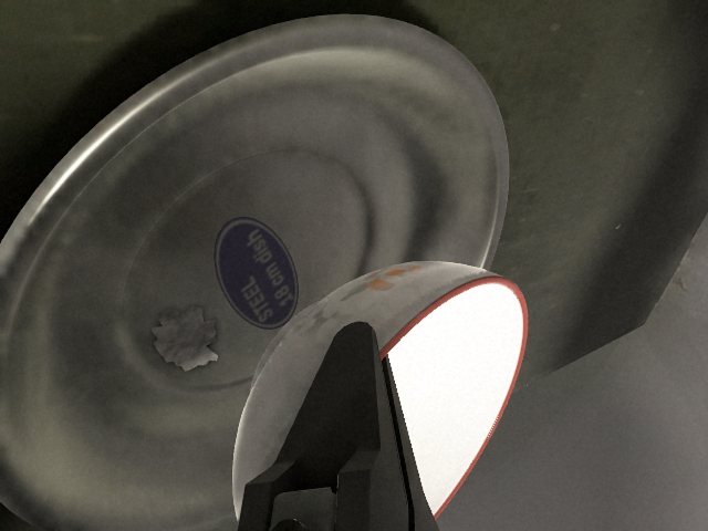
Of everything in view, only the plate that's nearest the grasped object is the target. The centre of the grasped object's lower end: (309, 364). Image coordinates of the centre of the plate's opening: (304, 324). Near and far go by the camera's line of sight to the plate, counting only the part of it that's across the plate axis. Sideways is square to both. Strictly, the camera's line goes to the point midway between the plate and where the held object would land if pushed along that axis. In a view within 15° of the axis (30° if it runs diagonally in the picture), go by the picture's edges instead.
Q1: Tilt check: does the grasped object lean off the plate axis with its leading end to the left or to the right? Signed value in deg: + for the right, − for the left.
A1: -9
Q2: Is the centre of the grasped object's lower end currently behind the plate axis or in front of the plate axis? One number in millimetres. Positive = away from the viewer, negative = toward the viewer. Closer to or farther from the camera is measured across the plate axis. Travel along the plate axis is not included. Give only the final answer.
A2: 1.4
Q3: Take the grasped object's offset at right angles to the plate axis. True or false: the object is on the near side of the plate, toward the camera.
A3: False
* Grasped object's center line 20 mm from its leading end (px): (364, 406)
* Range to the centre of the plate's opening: 17.1 cm
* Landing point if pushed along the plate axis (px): (290, 342)
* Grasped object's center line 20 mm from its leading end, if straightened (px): (355, 415)
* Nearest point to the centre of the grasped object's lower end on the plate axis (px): (324, 345)
